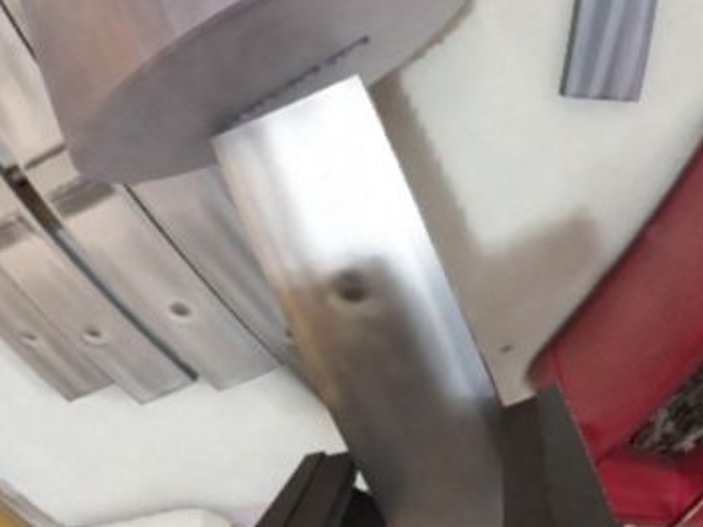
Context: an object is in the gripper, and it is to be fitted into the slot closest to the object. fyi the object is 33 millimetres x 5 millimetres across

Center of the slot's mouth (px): (294, 83)
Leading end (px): (284, 108)
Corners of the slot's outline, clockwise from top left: (216, 124), (367, 33), (371, 41), (228, 127)
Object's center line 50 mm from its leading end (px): (381, 334)
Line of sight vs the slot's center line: 75.4°
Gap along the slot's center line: 3.1 mm
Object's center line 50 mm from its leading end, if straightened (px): (409, 328)
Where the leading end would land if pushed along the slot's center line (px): (277, 95)
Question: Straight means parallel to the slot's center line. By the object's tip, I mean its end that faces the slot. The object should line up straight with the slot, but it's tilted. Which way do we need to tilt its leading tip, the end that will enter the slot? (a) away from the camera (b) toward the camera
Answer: a
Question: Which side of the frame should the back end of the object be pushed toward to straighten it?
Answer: Right
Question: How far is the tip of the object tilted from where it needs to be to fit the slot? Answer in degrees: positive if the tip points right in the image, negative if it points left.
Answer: +6.2°
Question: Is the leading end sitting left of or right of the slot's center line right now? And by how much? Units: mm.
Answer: Left, 4.2 mm
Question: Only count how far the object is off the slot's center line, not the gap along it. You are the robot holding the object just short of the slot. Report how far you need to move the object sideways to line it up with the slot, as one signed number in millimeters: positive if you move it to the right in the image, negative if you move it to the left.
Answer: +4.2 mm
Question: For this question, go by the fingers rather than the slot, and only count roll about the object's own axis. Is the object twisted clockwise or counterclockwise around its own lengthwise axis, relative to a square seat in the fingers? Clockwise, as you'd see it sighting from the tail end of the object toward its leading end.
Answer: Clockwise
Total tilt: 8.7°
